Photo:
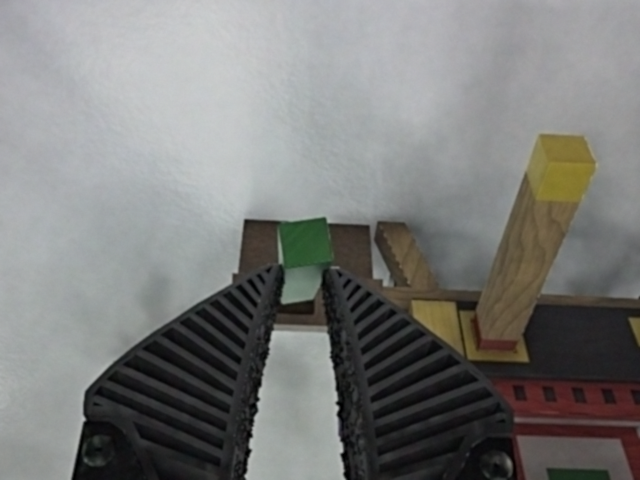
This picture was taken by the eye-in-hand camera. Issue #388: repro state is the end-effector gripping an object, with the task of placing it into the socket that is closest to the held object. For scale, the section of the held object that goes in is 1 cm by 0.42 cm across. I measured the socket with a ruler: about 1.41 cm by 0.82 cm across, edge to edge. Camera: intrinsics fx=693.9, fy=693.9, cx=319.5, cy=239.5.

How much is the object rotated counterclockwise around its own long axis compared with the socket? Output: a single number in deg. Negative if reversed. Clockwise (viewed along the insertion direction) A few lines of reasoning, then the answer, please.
Across its leading end, its midline runs from [280, 299] to [313, 294]
Matched to the socket, that would run from [280, 296] to [313, 297]
So it's rolled about 11° counterclockwise
Answer: 11
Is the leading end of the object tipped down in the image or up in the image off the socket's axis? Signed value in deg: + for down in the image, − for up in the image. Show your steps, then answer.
Leading end at [297, 296]
50 mm back along its center line: [301, 266]
If it were straight, that would be at [302, 267]
The difference has a component of 0.8 px up in the image
At about 4.17 px/mm, that's 0.8 / 4.17 = 0.2 mm
Its back end leans asin(0.2 / 50) = 0° that way
Answer: 0
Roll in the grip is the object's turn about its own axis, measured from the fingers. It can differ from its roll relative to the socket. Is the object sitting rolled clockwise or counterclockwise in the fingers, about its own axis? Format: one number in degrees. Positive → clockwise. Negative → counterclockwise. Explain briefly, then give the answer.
Across its leading end, its midline runs from [280, 299] to [313, 294]
Square in the fingers, that would run from [280, 296] to [313, 297]
So it's rolled about 12° counterclockwise
Answer: -12
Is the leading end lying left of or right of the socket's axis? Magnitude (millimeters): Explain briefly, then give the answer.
Leading end at [297, 296], socket at [295, 302]
Gap along the axis ≈ 31.3 mm
Pushed straight in, it lands at [294, 309]
Its miss has a component of 0.4 px left
Scale that way ≈ 2.86 px/mm
Offset = 0.4 / 2.86 = 0.1 mm
Answer: left, 0.1 mm
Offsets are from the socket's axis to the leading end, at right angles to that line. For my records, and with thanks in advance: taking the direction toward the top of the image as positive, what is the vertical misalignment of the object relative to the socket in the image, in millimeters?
-2.3 mm
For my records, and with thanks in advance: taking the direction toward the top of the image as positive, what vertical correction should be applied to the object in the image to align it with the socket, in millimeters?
+2.3 mm
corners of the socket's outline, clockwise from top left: [275, 290], [315, 292], [315, 315], [274, 313]
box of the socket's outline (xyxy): [274, 290, 315, 315]
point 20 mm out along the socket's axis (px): [296, 294]
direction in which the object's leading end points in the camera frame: [-0.05, 0.22, 0.97]
